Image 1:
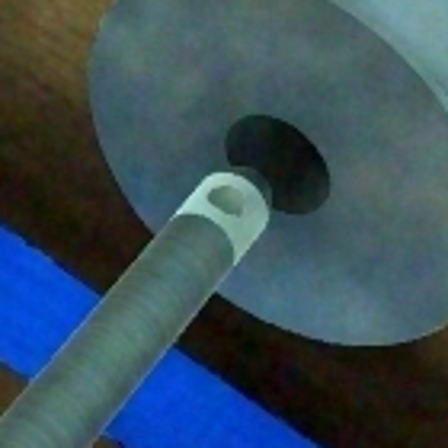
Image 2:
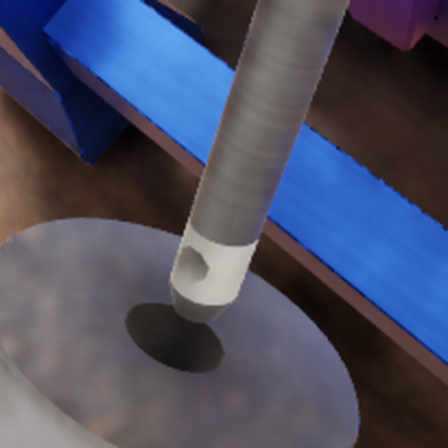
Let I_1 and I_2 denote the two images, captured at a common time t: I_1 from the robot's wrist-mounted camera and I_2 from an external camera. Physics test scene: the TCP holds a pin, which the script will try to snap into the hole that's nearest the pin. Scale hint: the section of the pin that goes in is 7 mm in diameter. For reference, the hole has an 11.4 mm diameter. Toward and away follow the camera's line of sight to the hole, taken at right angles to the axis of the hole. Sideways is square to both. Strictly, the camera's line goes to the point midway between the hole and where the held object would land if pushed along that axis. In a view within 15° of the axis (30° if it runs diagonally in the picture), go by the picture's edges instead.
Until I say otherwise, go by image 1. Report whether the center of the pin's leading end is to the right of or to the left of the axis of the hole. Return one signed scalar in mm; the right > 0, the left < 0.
-0.6

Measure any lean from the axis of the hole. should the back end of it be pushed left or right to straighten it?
left

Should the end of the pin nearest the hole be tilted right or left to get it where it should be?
right

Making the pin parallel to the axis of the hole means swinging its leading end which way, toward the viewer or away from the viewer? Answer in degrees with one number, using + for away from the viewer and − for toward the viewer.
-9

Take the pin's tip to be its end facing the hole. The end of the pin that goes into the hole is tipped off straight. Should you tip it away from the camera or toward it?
toward

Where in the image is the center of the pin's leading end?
(248, 186)

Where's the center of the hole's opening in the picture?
(277, 165)

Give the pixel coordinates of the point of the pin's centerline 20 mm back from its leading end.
(150, 305)

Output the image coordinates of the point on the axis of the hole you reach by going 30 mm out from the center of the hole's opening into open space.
(95, 365)

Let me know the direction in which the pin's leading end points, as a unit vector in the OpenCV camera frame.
[0.49, -0.54, 0.68]

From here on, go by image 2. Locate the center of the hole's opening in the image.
(175, 336)

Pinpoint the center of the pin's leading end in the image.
(194, 310)

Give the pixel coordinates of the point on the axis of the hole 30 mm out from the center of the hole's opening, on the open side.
(315, 74)

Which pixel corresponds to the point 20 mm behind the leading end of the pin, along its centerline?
(255, 136)

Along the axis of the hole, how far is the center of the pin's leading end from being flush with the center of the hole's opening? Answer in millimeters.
4.1 mm

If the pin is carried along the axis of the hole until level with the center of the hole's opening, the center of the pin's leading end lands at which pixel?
(178, 340)

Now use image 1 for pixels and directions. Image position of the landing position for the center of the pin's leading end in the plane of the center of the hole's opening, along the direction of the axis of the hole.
(271, 160)
